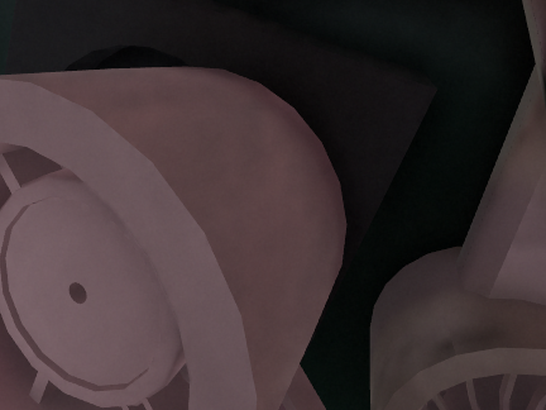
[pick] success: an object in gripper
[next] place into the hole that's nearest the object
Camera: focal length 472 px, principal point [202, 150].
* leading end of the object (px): [198, 212]
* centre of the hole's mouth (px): [133, 167]
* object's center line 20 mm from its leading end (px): [145, 248]
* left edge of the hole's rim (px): [35, 155]
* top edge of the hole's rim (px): [128, 44]
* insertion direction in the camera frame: [0.34, -0.25, 0.91]
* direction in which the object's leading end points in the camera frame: [0.45, -0.19, 0.88]
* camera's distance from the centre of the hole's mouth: 12.7 cm
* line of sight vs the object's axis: 32.9°
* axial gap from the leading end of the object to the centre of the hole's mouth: 21.0 mm
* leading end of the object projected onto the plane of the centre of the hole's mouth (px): [227, 181]
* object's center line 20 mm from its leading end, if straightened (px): [157, 256]
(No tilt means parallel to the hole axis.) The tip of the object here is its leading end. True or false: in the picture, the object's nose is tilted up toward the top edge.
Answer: False
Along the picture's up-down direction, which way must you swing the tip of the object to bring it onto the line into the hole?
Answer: Upward
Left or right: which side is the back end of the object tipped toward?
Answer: Left
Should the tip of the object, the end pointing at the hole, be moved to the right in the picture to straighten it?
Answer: No
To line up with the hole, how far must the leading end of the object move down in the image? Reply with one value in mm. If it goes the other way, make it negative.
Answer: -1.0
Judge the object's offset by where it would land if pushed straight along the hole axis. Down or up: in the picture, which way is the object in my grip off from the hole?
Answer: down
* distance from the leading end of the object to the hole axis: 26.1 mm
